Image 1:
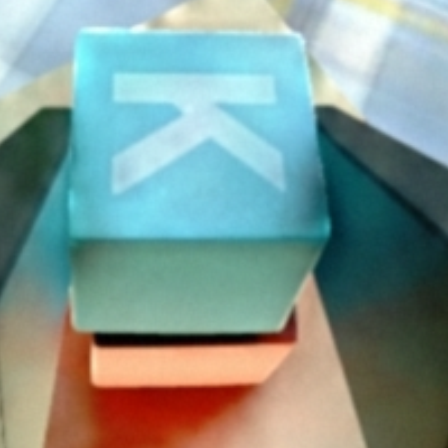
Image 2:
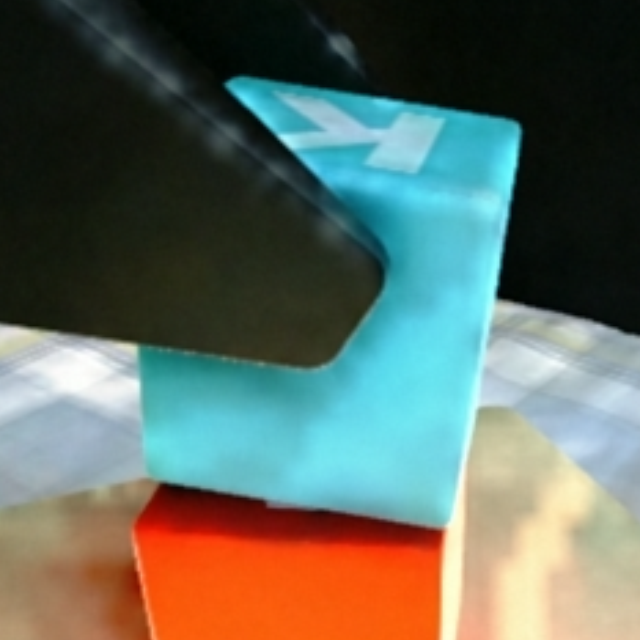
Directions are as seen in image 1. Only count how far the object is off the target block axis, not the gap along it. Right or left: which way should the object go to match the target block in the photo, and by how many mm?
Right, 3 mm
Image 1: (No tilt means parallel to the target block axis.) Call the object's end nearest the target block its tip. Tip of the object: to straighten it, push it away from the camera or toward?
Away
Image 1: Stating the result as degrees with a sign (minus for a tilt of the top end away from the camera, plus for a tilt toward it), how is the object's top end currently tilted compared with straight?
-6°
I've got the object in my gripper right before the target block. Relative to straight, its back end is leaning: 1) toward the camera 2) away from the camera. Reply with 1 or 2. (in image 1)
2
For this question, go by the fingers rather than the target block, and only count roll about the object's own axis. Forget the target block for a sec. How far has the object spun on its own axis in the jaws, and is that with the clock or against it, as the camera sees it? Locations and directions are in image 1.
2 degrees with the clock
